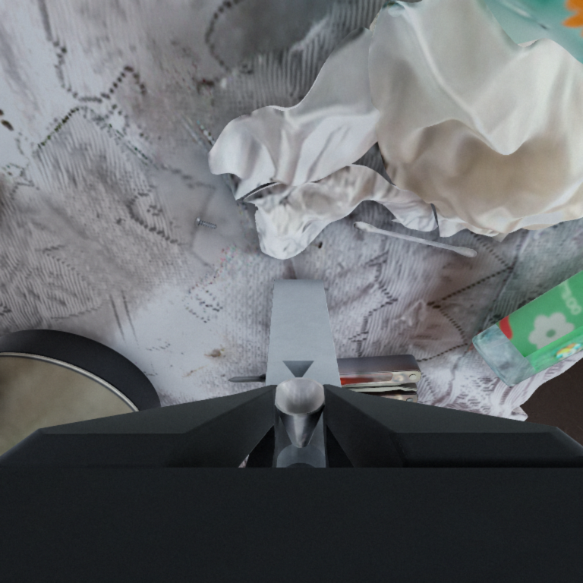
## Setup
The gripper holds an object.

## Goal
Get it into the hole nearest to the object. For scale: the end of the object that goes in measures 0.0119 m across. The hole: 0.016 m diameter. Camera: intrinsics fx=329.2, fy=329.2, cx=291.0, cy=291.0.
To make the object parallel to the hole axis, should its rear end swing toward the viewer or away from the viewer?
toward
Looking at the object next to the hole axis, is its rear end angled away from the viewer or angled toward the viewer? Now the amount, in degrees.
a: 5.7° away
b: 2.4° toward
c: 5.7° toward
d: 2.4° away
a
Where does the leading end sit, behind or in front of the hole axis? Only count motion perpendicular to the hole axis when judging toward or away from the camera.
behind
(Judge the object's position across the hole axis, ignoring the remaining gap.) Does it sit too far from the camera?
Yes.
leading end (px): [300, 440]
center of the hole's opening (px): [301, 466]
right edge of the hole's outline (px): [327, 467]
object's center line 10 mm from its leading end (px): [300, 417]
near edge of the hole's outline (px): [300, 493]
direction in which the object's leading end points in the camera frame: [0.01, 0.91, 0.43]
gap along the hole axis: 4.6 mm
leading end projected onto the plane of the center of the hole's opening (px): [300, 449]
